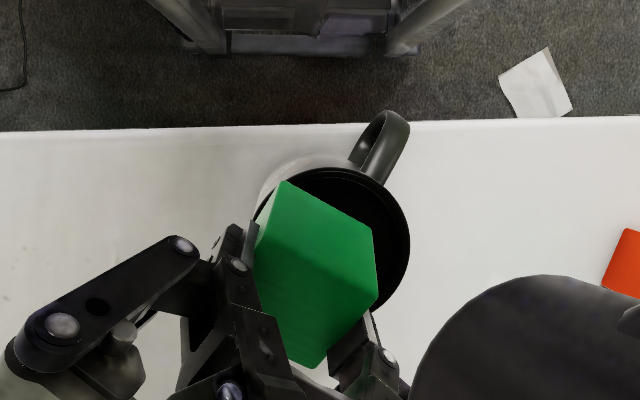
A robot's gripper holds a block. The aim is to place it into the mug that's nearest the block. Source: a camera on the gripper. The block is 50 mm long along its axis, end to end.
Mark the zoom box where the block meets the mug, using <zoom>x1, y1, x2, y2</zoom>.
<zoom>130, 40, 490, 400</zoom>
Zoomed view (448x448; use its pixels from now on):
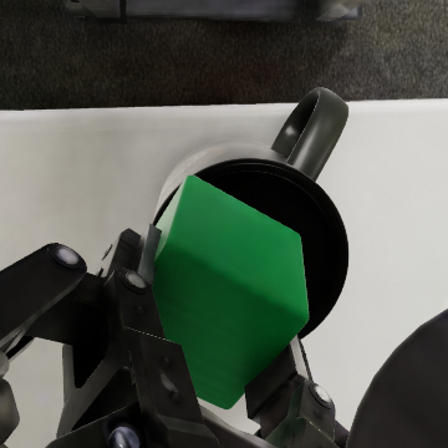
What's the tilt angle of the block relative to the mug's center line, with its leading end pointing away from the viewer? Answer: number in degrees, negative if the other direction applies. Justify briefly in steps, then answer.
Leading end at (214, 249)
50 mm back along its center line: (200, 338)
If it were straight, that would be at (219, 295)
The difference has a component of 41.4 px away from the viewer
At about 3.08 px/mm, that's 41.4 / 3.08 = 13.4 mm
Its back end leans asin(13.4 / 50) = 16° that way, so its leading end points toward the viewer
=> -16
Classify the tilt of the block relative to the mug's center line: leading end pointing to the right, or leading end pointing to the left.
Right
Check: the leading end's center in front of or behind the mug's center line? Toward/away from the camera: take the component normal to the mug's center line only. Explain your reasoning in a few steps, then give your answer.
Leading end at (214, 249), mug at (249, 262)
Gap along the axis ≈ 12.3 mm
Pushed straight in, it lands at (213, 241)
Its miss has a component of 27.9 px toward the viewer
Scale that way ≈ 2.3 px/mm
Offset = 27.9 / 2.3 = 12.1 mm
=> In front
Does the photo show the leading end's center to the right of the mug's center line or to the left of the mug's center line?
Left
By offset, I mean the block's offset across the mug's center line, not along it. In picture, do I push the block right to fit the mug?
Yes
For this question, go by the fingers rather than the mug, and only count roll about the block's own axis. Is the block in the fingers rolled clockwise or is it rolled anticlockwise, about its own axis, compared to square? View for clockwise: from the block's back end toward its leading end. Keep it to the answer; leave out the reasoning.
Anticlockwise
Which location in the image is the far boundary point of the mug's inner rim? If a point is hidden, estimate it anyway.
(266, 346)
